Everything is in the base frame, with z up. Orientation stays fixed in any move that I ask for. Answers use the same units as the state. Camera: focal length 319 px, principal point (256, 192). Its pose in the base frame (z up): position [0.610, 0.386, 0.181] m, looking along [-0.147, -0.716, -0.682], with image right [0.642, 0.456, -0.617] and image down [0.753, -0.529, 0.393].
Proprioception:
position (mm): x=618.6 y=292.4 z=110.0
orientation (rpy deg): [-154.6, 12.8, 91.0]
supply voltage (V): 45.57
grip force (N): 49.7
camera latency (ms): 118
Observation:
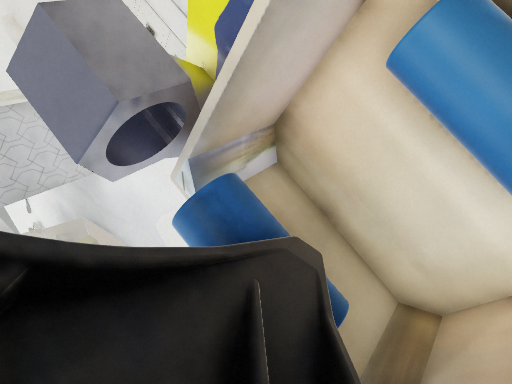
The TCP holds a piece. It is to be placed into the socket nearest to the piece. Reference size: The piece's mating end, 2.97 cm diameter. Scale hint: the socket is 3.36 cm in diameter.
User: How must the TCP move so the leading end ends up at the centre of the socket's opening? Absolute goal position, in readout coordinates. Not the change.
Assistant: x=586.9 y=292.8 z=111.9
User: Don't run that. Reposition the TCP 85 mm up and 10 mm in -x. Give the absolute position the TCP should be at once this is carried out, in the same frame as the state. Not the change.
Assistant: x=608.6 y=292.4 z=195.0
